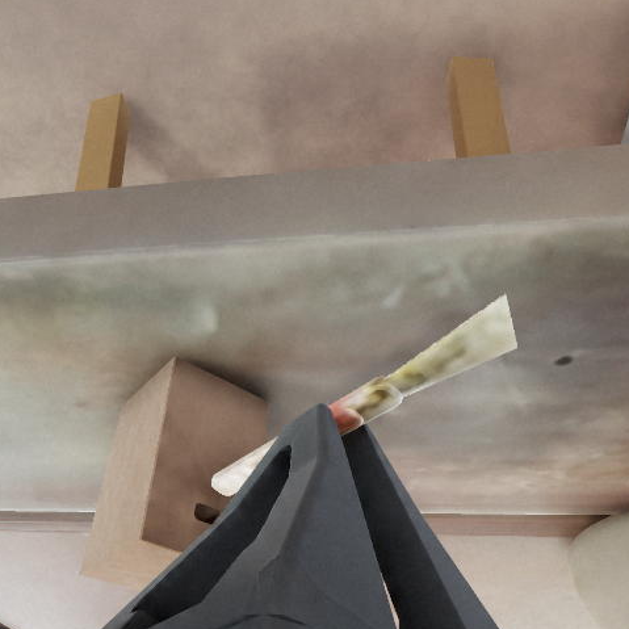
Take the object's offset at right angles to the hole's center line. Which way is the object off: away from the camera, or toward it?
away
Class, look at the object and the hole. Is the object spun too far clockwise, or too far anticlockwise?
clockwise
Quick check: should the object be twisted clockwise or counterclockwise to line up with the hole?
counterclockwise
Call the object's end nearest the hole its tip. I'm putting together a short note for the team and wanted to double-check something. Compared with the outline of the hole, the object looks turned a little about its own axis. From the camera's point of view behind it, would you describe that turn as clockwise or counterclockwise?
Clockwise
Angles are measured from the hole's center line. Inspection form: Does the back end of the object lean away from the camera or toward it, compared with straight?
The back end leans 2° toward the camera.
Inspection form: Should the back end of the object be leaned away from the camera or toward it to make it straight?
The back end should be leaned 2° away from the camera.
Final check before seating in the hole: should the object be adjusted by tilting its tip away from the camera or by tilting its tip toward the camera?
It should be adjusted by tilting its tip 2° toward the camera.
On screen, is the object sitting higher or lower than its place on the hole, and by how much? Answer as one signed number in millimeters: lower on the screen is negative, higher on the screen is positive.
+6 mm
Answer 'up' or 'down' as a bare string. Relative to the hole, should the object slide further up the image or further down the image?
down
